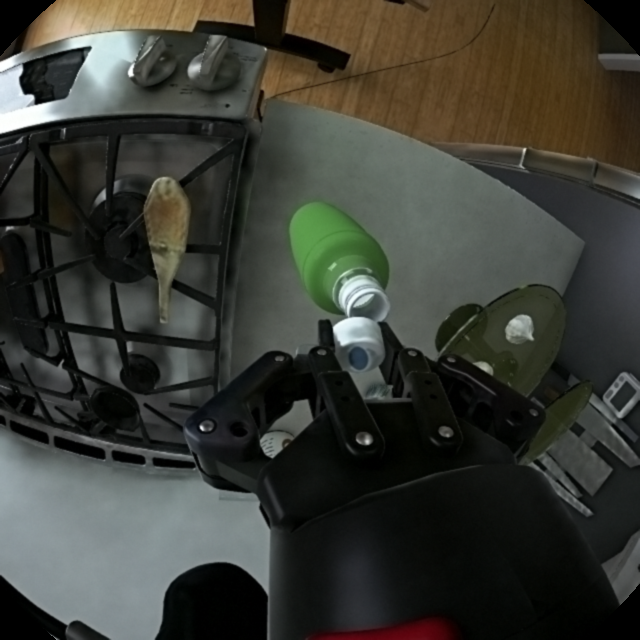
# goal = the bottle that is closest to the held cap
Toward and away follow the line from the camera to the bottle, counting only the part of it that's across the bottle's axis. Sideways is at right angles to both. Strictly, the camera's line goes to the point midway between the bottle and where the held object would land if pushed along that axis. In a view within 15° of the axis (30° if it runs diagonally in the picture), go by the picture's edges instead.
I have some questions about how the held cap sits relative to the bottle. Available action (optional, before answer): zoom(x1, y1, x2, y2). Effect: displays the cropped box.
zoom(270, 240, 400, 370)
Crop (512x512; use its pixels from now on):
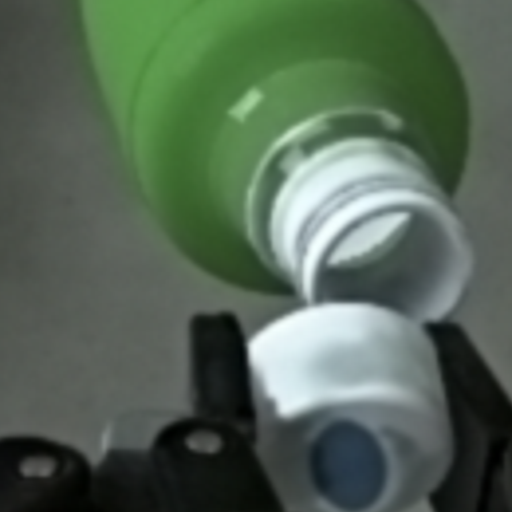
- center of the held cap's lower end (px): (335, 377)
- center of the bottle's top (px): (394, 280)
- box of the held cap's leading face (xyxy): [233, 302, 436, 442]
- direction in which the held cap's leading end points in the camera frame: [-0.03, -0.69, 0.72]
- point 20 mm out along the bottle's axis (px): (441, 355)
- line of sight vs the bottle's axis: 36 degrees
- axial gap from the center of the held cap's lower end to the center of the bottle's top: 7 mm
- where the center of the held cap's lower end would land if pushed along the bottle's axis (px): (323, 352)
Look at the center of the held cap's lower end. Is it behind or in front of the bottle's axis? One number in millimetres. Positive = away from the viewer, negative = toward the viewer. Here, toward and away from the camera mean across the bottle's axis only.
5
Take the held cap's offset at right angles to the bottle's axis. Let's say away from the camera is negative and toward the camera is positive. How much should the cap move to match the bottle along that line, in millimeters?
+5 mm
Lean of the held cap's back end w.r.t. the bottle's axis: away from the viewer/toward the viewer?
away
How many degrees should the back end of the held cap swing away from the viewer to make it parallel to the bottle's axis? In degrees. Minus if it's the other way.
-7
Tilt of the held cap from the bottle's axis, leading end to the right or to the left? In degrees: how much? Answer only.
13 degrees right
